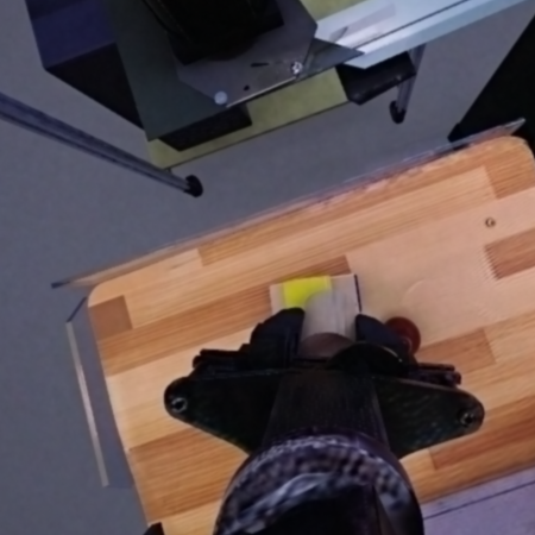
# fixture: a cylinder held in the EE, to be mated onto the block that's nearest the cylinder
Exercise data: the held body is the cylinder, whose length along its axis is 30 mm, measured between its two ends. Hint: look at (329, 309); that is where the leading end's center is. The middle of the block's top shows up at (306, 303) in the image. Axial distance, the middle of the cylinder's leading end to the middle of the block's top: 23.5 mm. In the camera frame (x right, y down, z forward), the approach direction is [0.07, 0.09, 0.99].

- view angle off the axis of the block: 11°
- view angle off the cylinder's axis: 43°
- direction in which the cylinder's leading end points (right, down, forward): [0.01, -0.50, 0.87]
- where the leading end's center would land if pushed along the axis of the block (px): (333, 304)
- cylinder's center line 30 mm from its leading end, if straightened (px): (323, 318)
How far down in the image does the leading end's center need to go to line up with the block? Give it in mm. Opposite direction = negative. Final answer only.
-0.6
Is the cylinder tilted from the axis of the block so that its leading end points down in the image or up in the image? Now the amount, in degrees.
up, 35°
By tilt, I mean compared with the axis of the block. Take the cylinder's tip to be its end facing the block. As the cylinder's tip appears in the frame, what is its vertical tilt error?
Tip tilted up
